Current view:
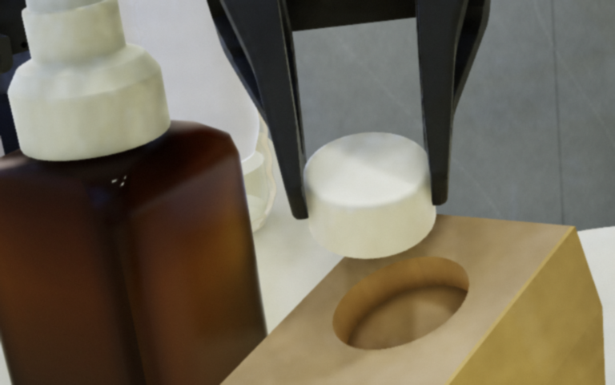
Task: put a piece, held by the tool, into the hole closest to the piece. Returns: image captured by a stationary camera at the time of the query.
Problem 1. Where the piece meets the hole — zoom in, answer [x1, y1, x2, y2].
[210, 45, 550, 385]
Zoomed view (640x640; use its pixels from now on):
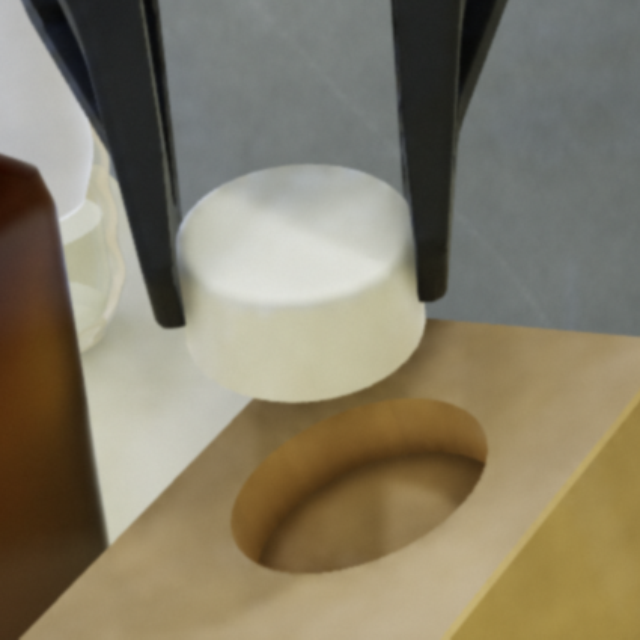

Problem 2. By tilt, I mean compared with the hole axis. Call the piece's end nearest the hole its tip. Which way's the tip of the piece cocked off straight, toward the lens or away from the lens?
Away

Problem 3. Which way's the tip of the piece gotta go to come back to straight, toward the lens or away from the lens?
Toward

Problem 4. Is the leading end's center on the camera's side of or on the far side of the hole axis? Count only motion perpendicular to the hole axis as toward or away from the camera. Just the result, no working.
Far side

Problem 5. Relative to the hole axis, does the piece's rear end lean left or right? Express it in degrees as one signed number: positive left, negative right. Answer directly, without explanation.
-14

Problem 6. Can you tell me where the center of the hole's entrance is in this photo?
(357, 481)

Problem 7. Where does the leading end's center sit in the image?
(304, 323)

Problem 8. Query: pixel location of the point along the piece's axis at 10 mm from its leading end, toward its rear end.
(298, 261)

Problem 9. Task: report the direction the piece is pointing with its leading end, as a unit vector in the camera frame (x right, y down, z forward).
[0.12, 0.79, 0.60]

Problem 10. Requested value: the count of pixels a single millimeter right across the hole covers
7.9

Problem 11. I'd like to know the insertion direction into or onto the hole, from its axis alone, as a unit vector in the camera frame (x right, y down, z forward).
[0.38, 0.82, 0.43]

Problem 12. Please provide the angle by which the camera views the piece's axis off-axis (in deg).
51

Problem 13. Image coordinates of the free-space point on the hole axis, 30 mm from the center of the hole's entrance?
(270, 287)

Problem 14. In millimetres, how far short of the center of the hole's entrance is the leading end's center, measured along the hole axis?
17.5 mm

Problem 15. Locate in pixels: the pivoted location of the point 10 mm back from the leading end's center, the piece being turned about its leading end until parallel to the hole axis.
(276, 259)

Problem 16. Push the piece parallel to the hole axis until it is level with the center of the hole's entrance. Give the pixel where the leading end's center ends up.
(352, 432)
